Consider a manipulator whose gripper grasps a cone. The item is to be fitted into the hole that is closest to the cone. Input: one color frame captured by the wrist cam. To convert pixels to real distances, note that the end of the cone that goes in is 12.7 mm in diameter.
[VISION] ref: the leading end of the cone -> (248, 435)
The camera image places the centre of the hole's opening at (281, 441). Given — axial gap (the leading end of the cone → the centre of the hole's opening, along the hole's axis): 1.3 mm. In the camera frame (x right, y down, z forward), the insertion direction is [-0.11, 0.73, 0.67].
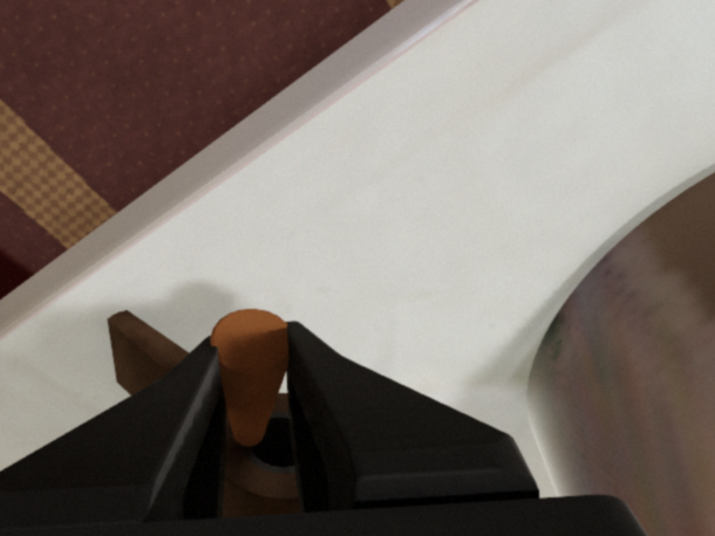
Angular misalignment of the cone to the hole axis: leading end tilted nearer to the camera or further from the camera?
further
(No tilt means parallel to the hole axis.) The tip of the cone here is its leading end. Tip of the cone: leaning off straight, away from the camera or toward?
Away
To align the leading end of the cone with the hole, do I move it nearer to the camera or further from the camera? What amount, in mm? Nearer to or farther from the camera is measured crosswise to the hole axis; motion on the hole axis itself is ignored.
further, 0.1 mm
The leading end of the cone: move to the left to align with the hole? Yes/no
no
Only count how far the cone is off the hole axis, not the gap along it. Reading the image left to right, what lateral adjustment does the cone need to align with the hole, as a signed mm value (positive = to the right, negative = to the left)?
+8.7 mm
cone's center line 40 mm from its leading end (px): (252, 338)
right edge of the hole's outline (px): (314, 443)
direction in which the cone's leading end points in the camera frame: [-0.11, 0.58, 0.81]
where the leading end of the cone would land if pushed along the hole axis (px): (248, 439)
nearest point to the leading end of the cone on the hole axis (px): (282, 437)
